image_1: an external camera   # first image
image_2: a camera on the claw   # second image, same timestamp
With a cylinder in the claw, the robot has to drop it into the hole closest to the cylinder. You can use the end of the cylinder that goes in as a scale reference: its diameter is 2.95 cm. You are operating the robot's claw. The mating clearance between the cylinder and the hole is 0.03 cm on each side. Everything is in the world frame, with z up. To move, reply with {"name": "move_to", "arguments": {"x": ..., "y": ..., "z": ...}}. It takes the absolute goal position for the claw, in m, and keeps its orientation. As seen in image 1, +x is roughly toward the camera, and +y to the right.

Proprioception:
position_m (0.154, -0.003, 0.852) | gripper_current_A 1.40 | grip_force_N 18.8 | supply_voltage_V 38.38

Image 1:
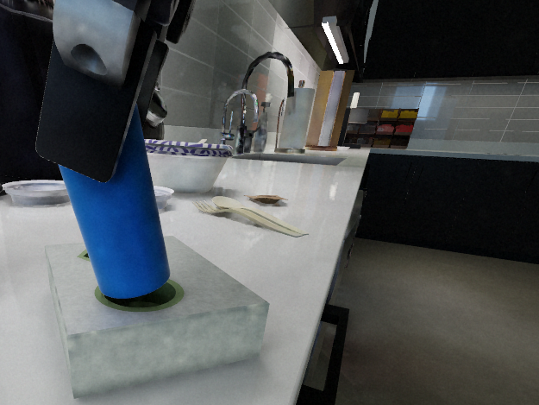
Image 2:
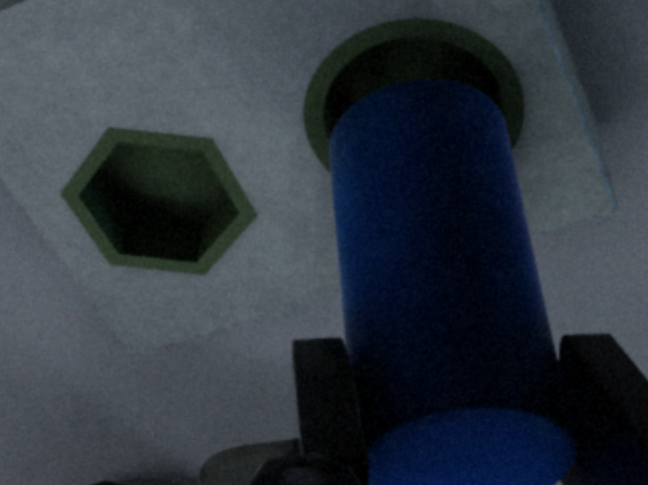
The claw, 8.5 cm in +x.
{"name": "move_to", "arguments": {"x": 0.239, "y": -0.003, "z": 0.852}}
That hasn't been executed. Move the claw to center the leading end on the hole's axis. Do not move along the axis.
{"name": "move_to", "arguments": {"x": 0.153, "y": -0.001, "z": 0.852}}
